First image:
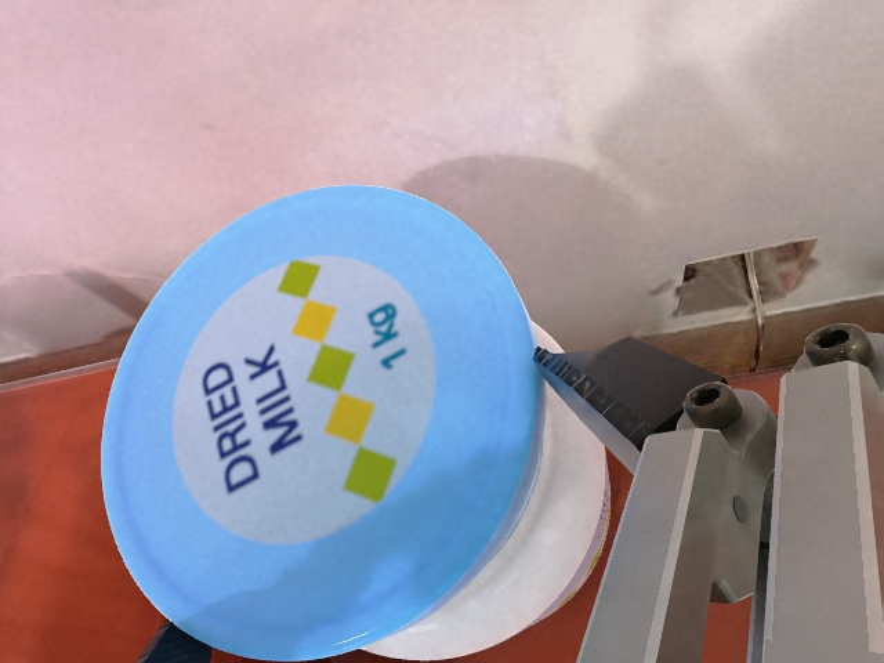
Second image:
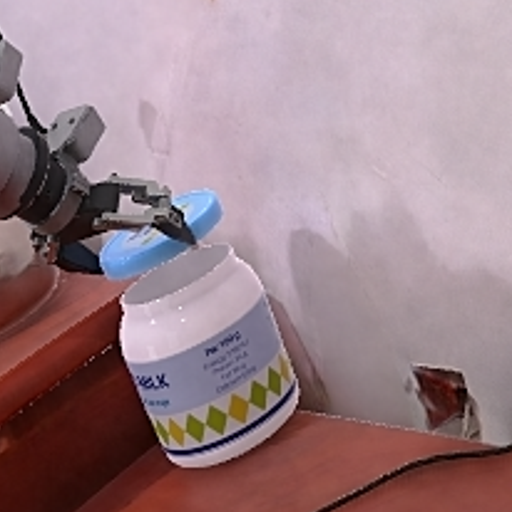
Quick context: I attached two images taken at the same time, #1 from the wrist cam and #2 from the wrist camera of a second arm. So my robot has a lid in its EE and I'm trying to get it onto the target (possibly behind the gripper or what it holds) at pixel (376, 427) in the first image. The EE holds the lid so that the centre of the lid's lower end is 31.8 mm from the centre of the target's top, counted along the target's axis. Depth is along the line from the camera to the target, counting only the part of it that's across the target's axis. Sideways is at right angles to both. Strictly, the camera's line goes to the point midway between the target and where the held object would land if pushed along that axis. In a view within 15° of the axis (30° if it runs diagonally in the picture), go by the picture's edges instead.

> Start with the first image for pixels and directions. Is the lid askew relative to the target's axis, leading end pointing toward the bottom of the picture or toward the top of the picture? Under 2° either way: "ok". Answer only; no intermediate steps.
up
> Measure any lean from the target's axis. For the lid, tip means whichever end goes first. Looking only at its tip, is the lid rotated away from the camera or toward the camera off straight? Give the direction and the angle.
Away from the camera, 3°
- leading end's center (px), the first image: (326, 400)
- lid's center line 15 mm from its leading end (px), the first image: (297, 387)
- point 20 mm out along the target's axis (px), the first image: (348, 410)
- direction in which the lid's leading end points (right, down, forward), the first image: [0.28, 0.34, 0.90]
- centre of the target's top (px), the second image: (175, 274)
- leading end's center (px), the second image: (163, 241)
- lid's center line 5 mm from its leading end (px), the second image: (161, 236)
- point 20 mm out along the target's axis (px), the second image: (168, 253)
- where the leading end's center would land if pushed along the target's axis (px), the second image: (175, 274)
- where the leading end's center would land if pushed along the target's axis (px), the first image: (374, 428)
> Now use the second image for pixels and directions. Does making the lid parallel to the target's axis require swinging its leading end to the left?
yes
